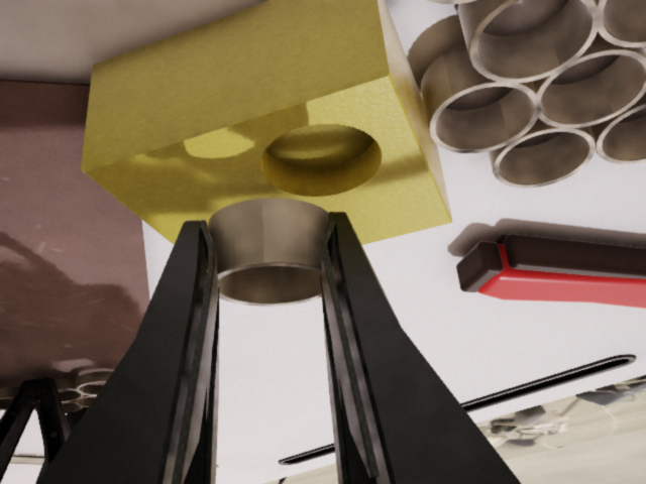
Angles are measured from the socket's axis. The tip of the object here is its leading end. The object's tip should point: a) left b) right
a

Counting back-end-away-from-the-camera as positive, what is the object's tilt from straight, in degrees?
6.5 degrees

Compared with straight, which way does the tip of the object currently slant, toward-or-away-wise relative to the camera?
Toward the camera

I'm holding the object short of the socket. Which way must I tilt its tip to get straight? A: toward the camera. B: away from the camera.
B

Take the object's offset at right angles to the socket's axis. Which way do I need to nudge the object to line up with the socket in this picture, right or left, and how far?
Right, 11.4 mm

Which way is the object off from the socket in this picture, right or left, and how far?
Left, 11.4 mm

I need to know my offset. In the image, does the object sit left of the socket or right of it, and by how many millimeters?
Left of it, 11.4 mm
